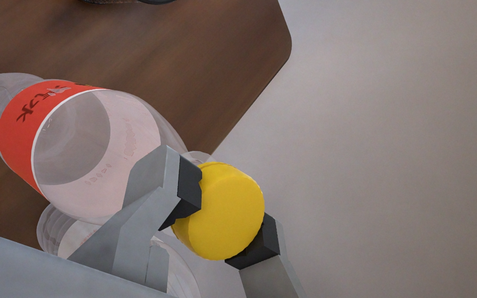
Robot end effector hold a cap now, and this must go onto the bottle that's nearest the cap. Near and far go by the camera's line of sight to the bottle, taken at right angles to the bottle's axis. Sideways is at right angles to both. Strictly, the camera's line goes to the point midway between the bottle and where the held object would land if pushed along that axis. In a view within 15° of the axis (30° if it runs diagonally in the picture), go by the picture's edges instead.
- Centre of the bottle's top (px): [192, 195]
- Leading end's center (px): [208, 203]
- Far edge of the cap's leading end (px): [237, 218]
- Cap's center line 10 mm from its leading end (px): [222, 214]
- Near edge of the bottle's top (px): [160, 180]
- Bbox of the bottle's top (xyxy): [154, 152, 224, 238]
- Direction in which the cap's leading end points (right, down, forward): [-0.55, -0.24, 0.80]
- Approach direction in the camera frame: [-0.72, -0.21, 0.67]
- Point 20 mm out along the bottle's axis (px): [230, 213]
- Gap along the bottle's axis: 9 mm
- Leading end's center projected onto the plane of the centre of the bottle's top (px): [192, 195]
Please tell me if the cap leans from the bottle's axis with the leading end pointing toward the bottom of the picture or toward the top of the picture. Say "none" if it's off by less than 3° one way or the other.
Up
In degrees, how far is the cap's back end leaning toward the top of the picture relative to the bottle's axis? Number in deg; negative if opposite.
-7
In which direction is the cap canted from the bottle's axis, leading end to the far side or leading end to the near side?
Far side
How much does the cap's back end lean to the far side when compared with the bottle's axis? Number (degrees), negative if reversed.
-10
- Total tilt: 12°
